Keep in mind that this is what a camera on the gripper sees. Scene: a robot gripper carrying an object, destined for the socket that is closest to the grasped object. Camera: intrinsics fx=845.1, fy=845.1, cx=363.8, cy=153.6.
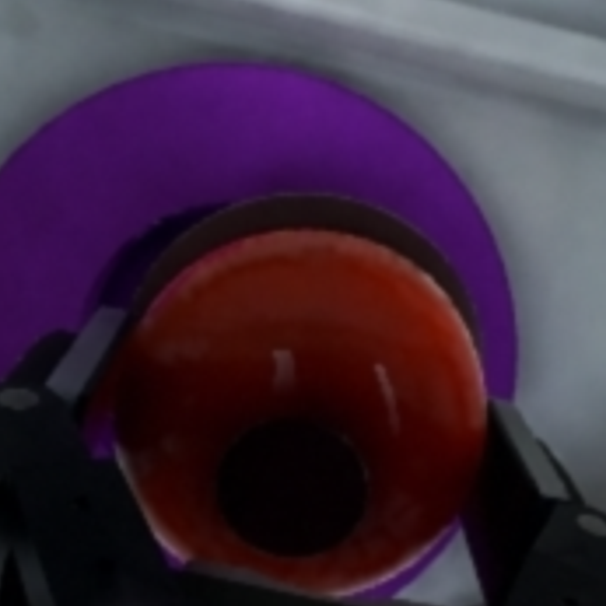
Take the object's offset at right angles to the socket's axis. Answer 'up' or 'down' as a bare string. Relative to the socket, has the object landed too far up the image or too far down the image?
up
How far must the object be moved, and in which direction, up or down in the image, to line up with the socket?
4.8 mm down
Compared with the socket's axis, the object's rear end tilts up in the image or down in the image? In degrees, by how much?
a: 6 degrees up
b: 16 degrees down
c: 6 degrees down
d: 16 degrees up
b
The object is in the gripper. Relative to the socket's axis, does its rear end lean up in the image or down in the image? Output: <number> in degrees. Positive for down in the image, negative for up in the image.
+16
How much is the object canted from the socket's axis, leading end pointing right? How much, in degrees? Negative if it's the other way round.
+1
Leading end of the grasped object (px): [305, 363]
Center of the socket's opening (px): [227, 353]
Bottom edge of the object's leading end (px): [306, 521]
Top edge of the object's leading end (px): [303, 190]
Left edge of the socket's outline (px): [73, 354]
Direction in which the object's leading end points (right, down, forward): [-0.03, -0.23, 0.97]
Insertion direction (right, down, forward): [-0.05, 0.05, 1.00]
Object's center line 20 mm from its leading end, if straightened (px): [302, 386]
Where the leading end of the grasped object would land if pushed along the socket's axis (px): [308, 332]
